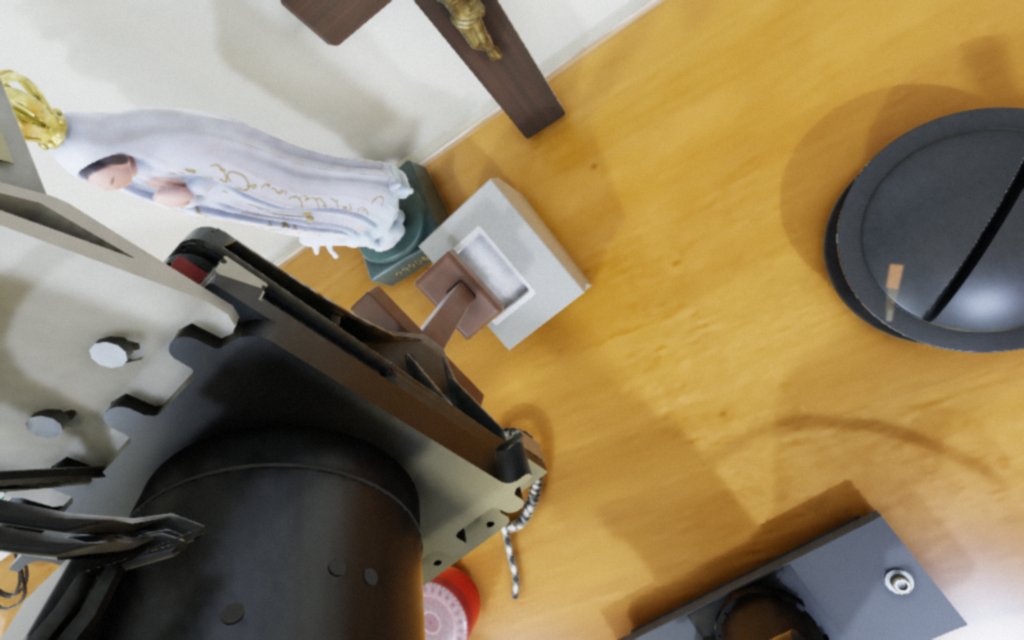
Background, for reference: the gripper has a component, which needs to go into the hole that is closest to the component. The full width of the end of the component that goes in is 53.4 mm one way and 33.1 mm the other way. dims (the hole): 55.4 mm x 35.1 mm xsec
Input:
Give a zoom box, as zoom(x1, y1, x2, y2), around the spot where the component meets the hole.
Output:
zoom(380, 180, 610, 410)
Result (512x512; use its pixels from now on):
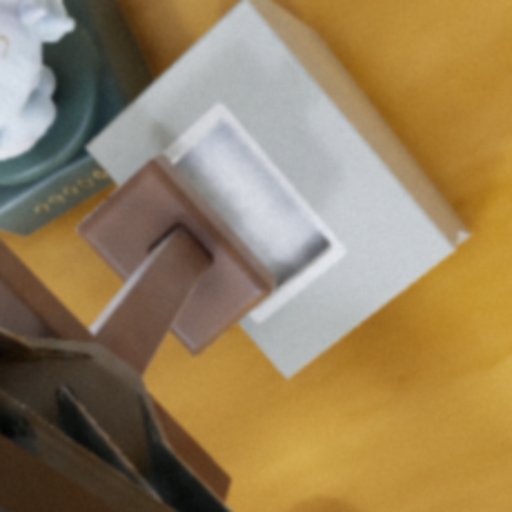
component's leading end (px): (182, 250)
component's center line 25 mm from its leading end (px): (165, 271)
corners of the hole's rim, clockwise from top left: (145, 184), (222, 115), (334, 247), (255, 311)
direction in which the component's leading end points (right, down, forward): [0.09, -0.29, 0.95]
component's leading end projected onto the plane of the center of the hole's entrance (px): (203, 231)
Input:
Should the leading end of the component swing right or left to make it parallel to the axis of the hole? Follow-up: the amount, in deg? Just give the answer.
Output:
5 degrees right
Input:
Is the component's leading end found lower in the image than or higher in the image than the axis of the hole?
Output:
lower
